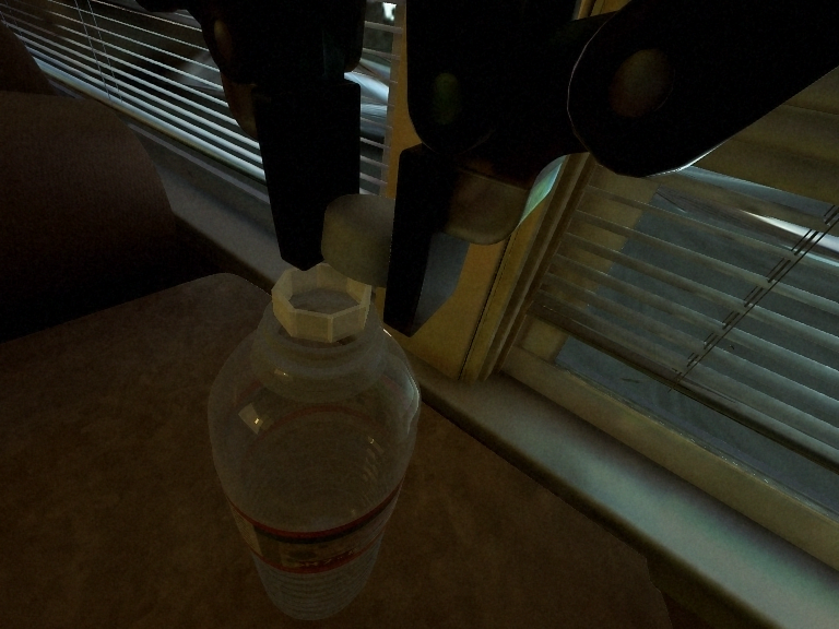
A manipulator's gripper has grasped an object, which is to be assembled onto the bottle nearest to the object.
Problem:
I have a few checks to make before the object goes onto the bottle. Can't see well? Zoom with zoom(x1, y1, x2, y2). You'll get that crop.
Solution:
zoom(160, 120, 520, 480)
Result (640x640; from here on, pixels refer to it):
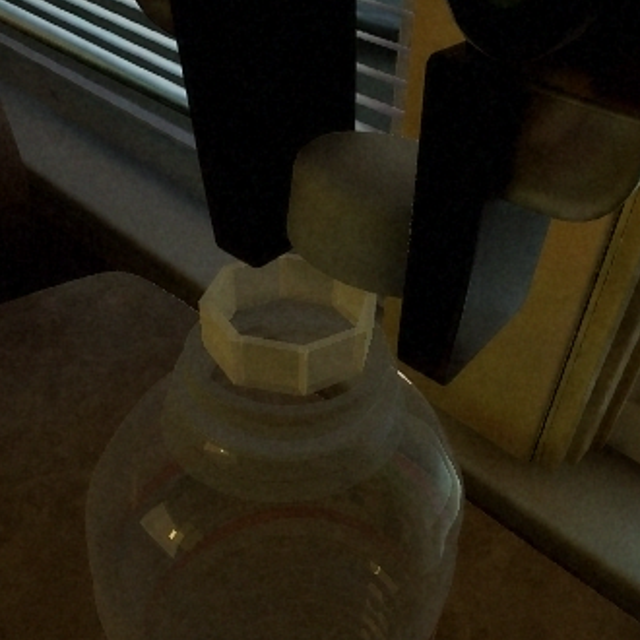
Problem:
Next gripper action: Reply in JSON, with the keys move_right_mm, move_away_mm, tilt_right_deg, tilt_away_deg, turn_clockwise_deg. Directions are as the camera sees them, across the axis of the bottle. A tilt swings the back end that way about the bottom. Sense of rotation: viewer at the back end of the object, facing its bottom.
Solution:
{"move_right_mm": -12.6, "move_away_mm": -6.4, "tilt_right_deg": -4, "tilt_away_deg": -2, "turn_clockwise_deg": 0}
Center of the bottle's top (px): [292, 297]
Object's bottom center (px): [391, 242]
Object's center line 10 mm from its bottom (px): [404, 175]
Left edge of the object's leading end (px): [286, 225]
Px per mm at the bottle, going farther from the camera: 4.4
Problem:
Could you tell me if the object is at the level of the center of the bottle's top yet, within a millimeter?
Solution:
No
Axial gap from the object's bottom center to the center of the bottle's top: 6.1 mm
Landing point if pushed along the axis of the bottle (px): [386, 279]
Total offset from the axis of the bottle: 14.2 mm
